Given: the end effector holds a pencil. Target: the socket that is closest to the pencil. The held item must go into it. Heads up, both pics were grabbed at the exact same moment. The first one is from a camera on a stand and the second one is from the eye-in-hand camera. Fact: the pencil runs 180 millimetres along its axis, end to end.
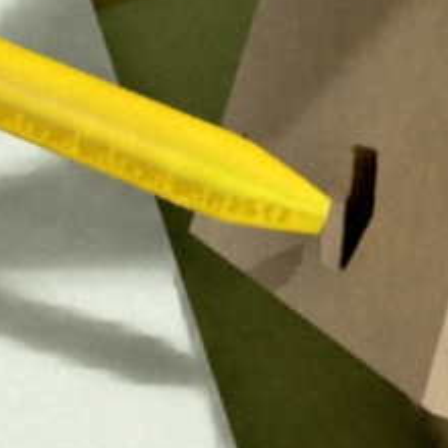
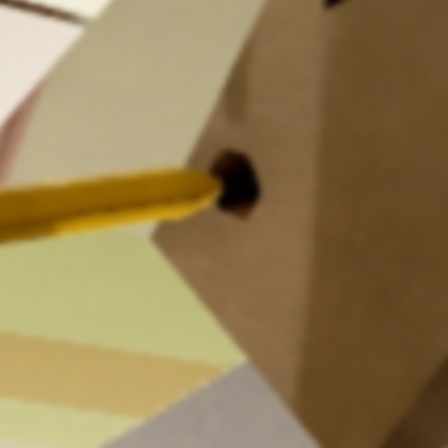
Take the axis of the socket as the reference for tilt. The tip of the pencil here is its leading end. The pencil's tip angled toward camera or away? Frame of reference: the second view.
away

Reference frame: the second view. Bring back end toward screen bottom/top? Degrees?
Toward screen bottom, 2°

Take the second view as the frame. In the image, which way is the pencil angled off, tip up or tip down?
Tip down

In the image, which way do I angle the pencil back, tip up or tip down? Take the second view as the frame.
Tip up

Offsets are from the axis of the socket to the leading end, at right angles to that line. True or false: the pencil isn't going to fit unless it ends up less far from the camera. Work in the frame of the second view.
True

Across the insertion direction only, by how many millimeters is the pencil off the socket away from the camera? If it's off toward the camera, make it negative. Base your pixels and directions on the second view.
+2.0 mm
